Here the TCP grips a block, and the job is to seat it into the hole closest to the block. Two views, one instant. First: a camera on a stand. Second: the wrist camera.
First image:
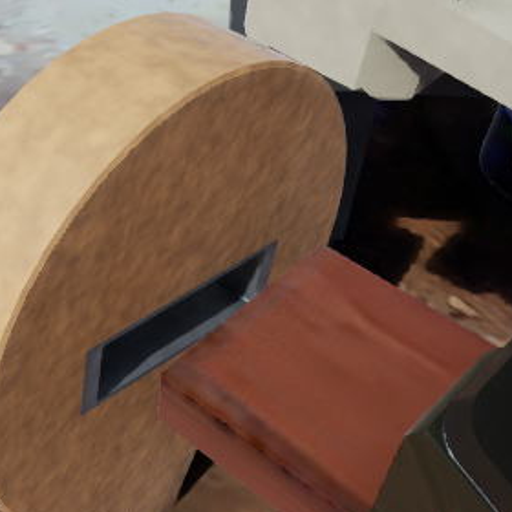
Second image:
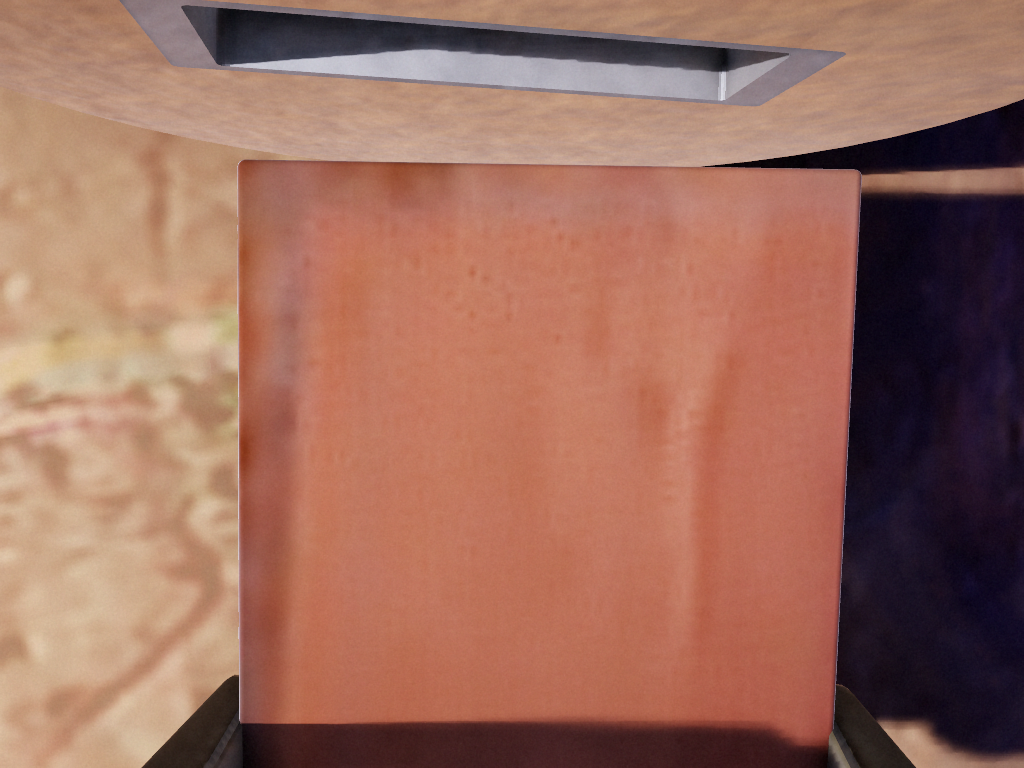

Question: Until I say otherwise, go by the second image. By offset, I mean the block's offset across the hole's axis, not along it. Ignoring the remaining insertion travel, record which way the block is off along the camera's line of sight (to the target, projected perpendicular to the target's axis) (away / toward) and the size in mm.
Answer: Toward, 3.4 mm

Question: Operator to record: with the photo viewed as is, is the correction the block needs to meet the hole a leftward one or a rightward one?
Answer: Leftward

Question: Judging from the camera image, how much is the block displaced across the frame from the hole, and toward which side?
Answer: 6.2 mm toward the right
